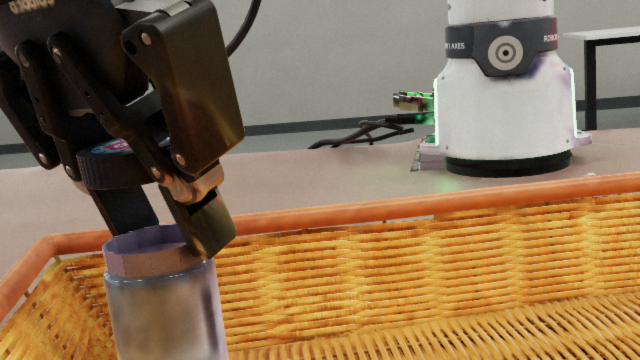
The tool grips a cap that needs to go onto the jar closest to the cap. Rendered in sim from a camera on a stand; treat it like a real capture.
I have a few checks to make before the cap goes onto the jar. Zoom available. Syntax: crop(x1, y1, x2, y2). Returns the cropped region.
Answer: crop(30, 80, 270, 320)
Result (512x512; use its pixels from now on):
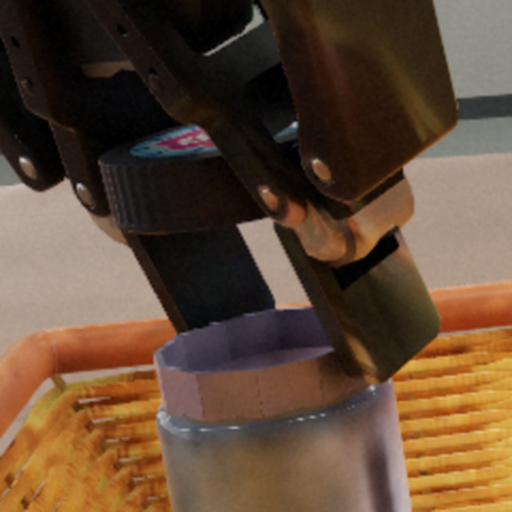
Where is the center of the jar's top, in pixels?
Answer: [266, 336]
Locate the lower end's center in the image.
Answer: [246, 196]
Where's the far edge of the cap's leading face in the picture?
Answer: [242, 174]
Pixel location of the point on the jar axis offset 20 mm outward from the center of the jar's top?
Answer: [251, 243]
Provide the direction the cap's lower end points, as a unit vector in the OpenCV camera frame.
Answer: [0.15, 0.96, 0.24]
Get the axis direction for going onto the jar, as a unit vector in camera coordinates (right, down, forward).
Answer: [0.10, 0.97, 0.21]
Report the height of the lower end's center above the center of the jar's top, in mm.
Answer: 29.6 mm
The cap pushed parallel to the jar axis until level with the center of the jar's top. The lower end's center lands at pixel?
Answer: [267, 335]
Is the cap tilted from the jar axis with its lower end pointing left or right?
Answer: Right
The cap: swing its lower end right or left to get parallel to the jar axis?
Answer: Left
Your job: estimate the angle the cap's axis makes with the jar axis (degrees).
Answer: 4°
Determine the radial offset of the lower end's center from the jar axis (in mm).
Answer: 0.6 mm
